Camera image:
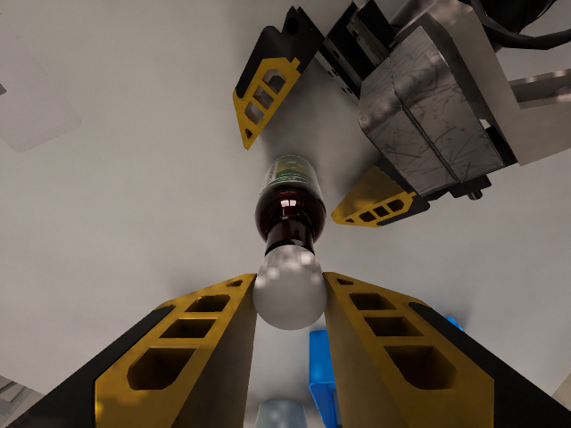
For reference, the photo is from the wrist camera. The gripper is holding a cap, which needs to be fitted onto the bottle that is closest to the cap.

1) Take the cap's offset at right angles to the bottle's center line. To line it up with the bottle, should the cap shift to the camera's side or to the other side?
the camera's side

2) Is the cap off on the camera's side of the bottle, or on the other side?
the other side

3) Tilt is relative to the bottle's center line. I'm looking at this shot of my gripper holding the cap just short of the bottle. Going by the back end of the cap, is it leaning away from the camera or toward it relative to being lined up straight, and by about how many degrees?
Toward the camera, 19°
